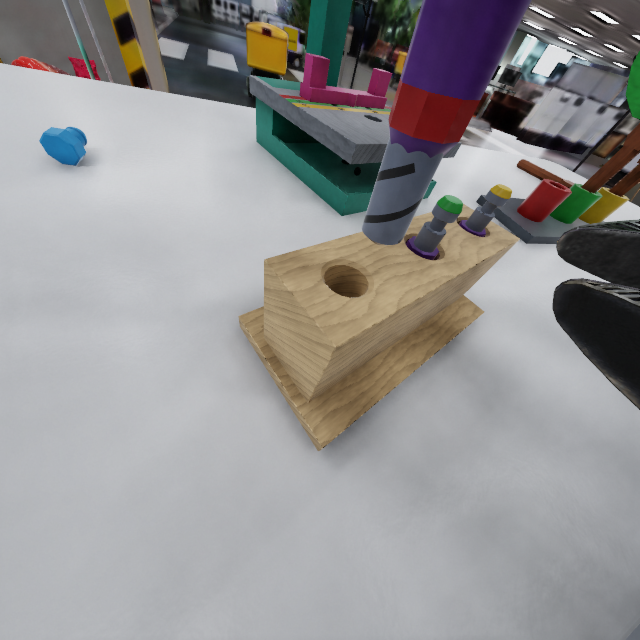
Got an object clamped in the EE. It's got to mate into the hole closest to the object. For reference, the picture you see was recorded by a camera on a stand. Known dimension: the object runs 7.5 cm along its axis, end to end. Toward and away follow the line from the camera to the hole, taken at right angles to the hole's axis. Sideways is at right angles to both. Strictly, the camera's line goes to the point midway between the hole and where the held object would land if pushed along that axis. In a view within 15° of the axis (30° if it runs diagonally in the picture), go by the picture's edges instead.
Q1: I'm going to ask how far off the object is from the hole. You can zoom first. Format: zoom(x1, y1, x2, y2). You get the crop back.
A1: zoom(240, 20, 570, 350)
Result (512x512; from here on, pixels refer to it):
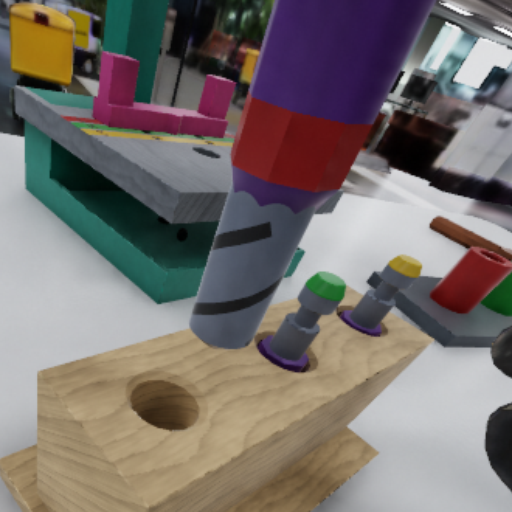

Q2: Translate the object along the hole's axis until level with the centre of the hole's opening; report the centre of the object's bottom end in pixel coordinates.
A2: [185, 408]

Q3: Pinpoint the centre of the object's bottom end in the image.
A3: [215, 343]

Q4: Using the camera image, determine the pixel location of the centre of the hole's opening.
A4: [167, 399]

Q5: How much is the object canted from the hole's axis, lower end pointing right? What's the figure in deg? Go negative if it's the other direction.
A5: +3

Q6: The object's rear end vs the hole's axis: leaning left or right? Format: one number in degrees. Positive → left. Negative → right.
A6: +3

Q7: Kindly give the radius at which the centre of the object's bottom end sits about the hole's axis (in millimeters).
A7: 5
